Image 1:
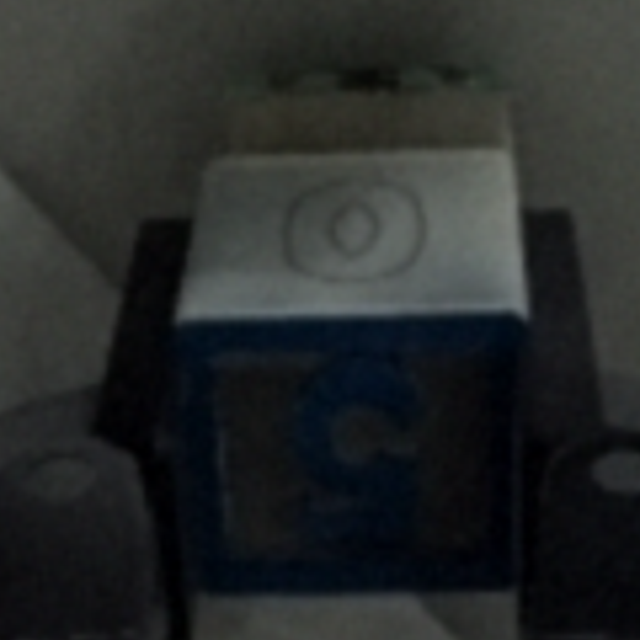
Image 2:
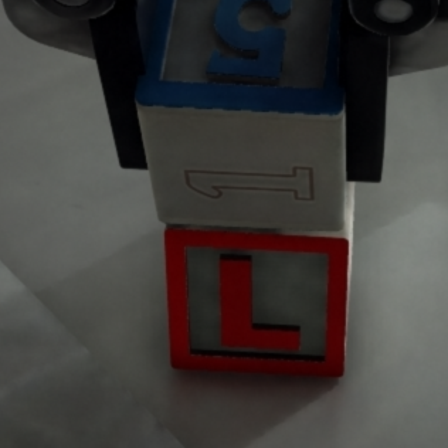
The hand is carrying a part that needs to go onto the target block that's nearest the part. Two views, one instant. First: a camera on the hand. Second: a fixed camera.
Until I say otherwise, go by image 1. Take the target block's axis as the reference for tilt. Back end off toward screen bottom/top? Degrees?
Toward screen bottom, 21°
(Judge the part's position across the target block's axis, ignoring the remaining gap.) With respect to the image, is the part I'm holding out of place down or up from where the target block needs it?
down
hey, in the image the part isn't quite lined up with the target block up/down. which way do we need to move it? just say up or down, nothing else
up
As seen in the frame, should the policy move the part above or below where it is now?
Above
